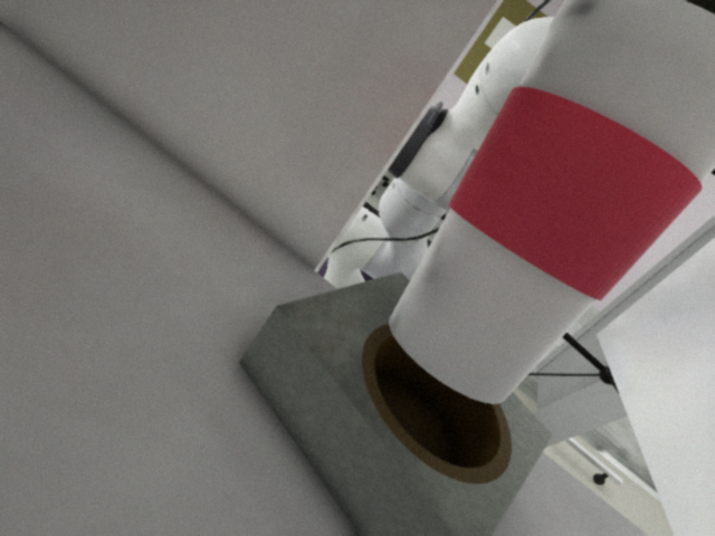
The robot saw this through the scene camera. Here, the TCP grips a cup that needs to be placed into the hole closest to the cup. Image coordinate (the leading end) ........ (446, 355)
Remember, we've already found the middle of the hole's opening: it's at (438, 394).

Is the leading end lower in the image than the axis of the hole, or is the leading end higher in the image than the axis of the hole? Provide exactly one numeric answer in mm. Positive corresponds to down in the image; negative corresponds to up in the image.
-10.8

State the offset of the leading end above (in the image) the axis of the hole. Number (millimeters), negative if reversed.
10.8

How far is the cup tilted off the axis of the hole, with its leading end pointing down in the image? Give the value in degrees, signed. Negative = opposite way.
9

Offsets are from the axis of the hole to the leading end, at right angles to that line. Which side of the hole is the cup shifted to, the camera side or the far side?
The far side, 6.8 mm.

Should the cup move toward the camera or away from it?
toward

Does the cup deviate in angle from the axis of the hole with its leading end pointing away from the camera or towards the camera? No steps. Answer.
towards

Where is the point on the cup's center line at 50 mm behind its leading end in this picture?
(505, 272)

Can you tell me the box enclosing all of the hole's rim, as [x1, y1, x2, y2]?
[374, 333, 500, 467]

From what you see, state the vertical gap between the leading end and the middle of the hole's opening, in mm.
14.6 mm

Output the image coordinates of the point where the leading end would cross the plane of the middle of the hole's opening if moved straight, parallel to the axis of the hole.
(429, 372)

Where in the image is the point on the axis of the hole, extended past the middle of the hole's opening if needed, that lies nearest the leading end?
(457, 376)
